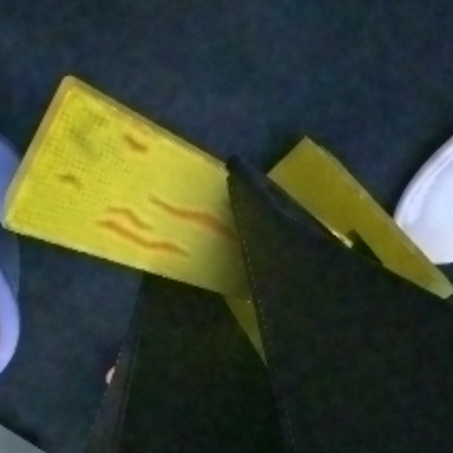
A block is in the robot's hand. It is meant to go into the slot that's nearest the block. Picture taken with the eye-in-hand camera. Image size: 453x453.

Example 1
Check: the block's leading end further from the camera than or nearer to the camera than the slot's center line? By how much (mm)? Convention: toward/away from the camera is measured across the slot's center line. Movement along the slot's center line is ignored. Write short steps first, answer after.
Leading end at [312, 269], slot at [328, 275]
Gap along the axis ≈ 5.0 mm
Pushed straight in, it lands at [320, 271]
Its miss has a component of 8.4 px further from the camera
Scale that way ≈ 3.41 px/mm
Offset = 8.4 / 3.41 = 2.5 mm
So: 2.5 mm further
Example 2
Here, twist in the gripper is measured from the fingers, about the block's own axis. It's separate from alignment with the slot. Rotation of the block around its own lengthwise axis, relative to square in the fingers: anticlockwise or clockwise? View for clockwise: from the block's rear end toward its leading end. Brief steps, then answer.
Across its leading end, its midline runs from [286, 303] to [340, 232]
Square in the fingers, that would run from [280, 295] to [348, 240]
So it's rolled about 15° anticlockwise
So: Anticlockwise
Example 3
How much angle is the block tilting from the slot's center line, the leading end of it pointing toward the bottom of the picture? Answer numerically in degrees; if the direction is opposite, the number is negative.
+4
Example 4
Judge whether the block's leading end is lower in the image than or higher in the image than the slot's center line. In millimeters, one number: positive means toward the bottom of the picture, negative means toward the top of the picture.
-0.4
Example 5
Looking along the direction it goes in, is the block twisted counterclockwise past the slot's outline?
Yes.
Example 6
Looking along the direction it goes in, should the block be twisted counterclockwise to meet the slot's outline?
No.
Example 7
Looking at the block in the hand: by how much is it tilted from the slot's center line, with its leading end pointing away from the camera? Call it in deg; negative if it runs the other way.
-10
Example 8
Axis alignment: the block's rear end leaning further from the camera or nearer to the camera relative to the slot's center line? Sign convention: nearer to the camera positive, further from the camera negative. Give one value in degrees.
-10
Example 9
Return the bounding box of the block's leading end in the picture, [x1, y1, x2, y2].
[275, 222, 355, 317]
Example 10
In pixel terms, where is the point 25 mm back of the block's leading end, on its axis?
[250, 242]
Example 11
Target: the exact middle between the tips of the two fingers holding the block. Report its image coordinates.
[214, 212]
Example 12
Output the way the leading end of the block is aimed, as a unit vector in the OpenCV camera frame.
[0.76, 0.35, 0.55]
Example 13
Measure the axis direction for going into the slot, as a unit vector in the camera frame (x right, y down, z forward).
[0.67, 0.26, 0.69]
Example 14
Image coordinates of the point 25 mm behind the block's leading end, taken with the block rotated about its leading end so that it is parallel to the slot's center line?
[262, 252]
